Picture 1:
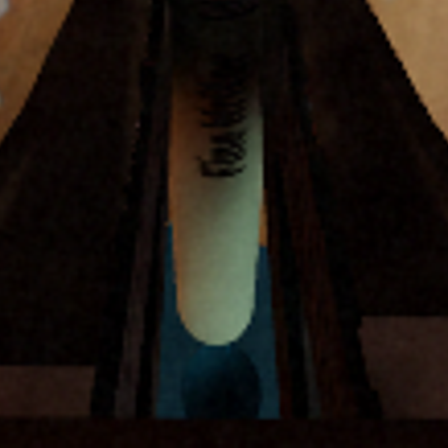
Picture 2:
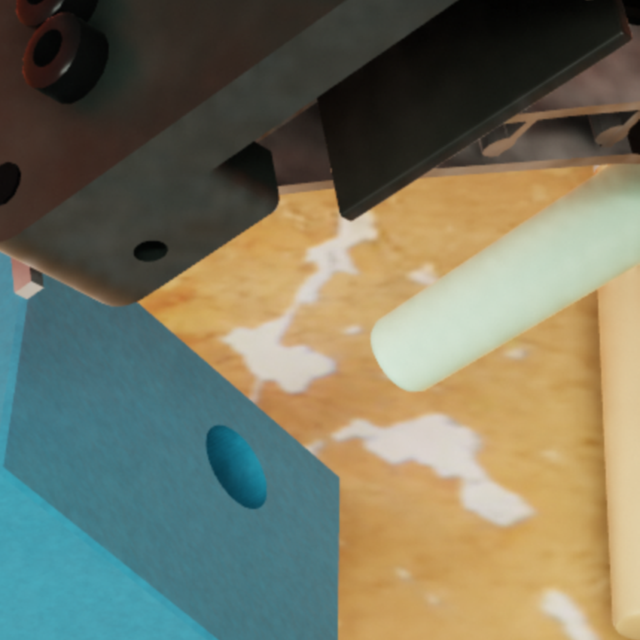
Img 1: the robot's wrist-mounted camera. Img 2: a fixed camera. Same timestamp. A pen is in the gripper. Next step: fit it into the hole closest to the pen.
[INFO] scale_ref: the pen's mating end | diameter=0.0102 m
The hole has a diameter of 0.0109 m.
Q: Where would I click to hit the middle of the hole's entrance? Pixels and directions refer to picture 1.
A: (221, 391)
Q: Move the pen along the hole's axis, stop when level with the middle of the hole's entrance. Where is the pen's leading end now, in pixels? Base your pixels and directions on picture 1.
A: (215, 409)
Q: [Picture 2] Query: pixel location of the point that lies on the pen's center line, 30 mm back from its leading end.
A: (611, 223)
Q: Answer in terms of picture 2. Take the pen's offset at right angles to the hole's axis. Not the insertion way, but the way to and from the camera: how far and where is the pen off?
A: 1 mm too close to the camera
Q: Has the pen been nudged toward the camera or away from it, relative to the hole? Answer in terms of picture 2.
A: Toward it
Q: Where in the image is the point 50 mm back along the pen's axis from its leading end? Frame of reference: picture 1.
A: (216, 56)
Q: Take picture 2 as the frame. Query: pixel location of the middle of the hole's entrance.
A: (236, 466)
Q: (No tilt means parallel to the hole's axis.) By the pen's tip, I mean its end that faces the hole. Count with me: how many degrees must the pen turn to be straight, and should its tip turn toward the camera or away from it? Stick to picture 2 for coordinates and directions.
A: 3 degrees, toward the camera.
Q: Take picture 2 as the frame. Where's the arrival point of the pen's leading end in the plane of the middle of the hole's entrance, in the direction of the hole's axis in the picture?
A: (225, 454)
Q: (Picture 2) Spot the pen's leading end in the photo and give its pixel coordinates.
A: (394, 359)
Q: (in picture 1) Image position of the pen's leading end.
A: (215, 302)
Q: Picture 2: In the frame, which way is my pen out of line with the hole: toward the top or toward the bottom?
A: top
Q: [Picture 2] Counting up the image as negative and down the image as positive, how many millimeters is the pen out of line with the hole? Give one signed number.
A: -2 mm
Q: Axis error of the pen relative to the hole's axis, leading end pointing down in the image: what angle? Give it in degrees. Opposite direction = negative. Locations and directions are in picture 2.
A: 2
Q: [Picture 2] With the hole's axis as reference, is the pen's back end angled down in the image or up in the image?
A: up
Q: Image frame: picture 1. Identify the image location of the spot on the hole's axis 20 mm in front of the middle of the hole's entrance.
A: (221, 306)
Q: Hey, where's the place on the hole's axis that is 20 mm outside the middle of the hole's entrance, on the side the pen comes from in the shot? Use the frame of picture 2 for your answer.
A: (372, 391)
